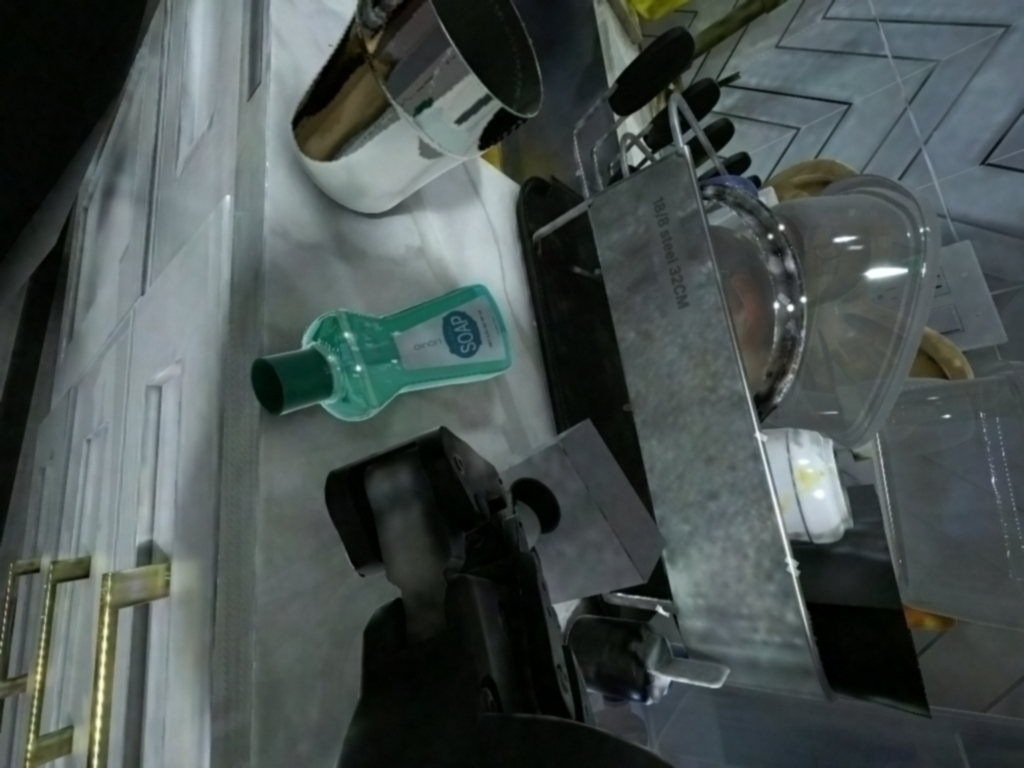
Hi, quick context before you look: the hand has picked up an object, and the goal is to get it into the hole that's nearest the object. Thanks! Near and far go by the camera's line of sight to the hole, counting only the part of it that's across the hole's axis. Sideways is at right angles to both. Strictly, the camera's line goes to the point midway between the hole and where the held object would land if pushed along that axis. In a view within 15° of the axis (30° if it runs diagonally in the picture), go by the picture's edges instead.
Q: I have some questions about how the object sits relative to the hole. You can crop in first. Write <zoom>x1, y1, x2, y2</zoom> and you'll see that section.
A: <zoom>450, 450, 580, 580</zoom>
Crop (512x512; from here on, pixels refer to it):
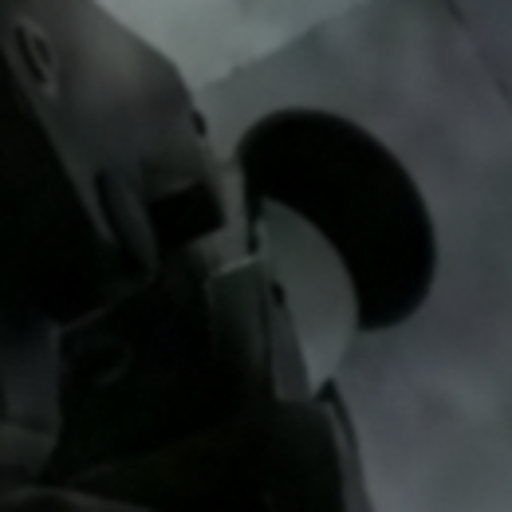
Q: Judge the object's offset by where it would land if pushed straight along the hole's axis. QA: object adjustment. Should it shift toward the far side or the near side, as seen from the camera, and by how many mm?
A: Near side, 11 mm
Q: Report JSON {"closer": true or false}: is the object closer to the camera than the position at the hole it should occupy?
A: {"closer": false}
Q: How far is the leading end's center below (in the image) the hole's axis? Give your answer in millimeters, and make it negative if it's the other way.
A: 0
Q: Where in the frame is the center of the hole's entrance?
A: (328, 220)
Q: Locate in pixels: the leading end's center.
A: (265, 283)
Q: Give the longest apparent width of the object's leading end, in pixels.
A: 208
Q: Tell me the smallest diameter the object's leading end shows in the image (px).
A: 149
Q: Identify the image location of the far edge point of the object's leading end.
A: (211, 333)
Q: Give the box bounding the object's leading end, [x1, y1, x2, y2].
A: [176, 192, 358, 373]
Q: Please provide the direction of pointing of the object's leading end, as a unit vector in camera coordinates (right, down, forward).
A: [0.46, -0.29, 0.84]
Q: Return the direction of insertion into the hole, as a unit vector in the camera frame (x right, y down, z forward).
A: [0.55, -0.25, 0.80]
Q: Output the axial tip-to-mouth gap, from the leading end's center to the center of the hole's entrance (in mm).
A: 3
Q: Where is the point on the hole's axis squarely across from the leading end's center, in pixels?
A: (312, 234)
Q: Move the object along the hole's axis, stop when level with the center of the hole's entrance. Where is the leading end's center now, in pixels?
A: (280, 269)
